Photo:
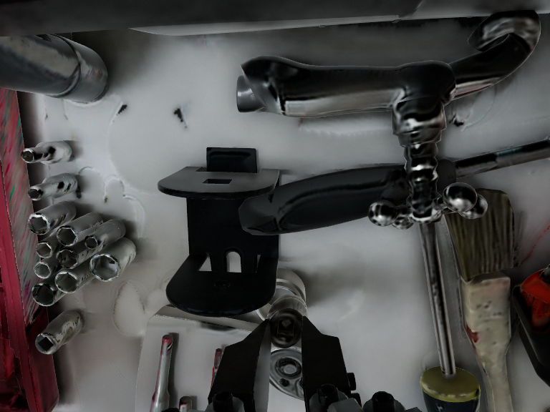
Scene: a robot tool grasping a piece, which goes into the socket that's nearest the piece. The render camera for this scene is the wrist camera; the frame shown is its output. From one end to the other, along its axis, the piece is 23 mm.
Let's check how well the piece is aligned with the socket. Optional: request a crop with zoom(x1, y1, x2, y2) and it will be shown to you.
zoom(240, 260, 350, 370)
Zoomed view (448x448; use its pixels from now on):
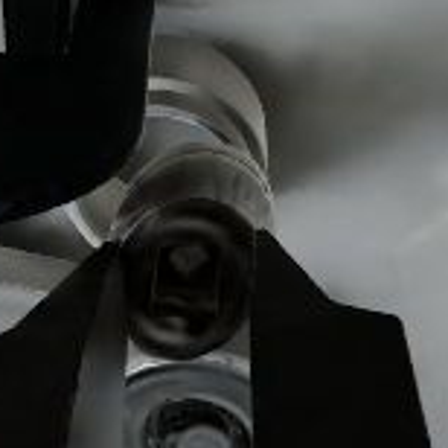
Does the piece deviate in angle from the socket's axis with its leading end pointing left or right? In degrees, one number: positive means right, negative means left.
1
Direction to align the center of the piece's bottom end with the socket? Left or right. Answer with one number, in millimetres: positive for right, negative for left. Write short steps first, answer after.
Leading end at x=194, y=221, socket at x=159, y=189
Gap along the axis ≈ 10.6 mm
Pushed straight in, it lands at x=196, y=177
Its miss has a component of 36.1 px right
Scale that way ≈ 7.96 px/mm
Offset = 36.1 / 7.96 = 4.5 mm
Answer: -4.5
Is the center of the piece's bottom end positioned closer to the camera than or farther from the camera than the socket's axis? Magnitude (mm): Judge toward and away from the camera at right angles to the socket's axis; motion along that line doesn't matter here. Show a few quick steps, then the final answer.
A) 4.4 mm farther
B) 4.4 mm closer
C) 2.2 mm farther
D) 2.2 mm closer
Leading end at x=194, y=221, socket at x=159, y=189
Gap along the axis ≈ 10.6 mm
Pushed straight in, it lands at x=196, y=177
Its miss has a component of 15.5 px closer to the camera
Scale that way ≈ 7.18 px/mm
Offset = 15.5 / 7.18 = 2.2 mm
Answer: D
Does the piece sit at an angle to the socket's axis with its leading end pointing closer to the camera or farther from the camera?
farther
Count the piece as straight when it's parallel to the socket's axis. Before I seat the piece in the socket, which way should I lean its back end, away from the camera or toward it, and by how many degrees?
Away from the camera, by 11 degrees.
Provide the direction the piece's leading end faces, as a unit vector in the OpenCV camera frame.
[0.06, -0.05, 1.00]
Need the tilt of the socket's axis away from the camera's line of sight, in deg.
29
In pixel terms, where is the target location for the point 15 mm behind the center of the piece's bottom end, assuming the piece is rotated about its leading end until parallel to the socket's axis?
x=191, y=293
